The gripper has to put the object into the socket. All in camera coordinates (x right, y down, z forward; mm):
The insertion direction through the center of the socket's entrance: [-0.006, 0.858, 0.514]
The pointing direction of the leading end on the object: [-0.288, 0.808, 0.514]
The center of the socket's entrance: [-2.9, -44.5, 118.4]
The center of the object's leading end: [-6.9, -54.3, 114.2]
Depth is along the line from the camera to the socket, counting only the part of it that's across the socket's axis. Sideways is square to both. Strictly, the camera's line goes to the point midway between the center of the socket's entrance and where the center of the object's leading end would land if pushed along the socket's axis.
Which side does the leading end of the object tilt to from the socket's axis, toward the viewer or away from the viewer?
away

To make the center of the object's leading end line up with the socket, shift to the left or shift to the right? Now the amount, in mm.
right, 3.9 mm

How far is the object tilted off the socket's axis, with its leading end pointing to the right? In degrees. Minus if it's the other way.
-16

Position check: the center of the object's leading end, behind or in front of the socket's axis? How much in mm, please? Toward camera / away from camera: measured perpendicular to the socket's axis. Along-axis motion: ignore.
behind, 1.7 mm
